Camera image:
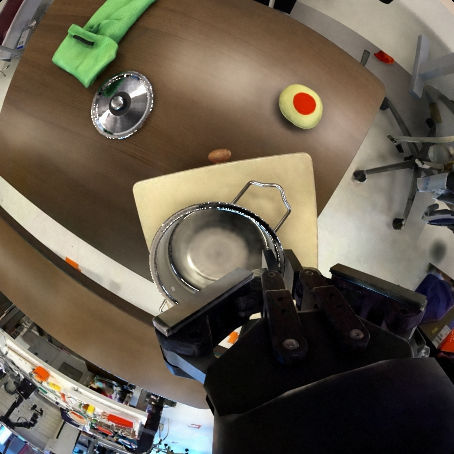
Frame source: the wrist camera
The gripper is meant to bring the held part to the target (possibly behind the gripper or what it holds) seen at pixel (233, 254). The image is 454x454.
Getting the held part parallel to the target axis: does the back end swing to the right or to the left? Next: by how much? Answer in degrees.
0°
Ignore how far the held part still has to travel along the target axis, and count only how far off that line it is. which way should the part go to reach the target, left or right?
right
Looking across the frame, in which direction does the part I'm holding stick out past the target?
To the left.
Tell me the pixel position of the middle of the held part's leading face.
(218, 253)
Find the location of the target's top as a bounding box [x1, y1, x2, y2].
[129, 152, 317, 326]
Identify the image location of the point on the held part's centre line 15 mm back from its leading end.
(217, 261)
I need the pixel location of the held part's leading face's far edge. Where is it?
(215, 294)
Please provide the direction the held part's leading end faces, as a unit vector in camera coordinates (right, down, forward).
[0.03, -0.30, 0.95]
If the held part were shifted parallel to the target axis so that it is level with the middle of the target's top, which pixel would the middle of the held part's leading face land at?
(218, 252)
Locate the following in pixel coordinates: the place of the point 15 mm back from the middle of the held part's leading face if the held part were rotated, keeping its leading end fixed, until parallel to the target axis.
(217, 262)
